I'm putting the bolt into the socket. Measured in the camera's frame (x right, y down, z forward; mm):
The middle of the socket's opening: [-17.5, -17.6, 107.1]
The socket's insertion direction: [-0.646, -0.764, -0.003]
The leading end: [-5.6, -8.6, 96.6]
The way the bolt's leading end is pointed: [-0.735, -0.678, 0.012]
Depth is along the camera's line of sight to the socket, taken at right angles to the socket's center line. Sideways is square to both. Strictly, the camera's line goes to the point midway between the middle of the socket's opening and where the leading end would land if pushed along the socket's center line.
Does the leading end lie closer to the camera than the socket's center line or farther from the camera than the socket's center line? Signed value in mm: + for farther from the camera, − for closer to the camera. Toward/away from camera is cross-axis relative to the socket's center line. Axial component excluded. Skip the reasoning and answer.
-11
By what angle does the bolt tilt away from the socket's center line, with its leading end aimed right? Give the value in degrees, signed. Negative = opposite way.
-7
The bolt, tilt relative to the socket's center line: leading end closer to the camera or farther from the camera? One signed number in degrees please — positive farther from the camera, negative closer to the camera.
1
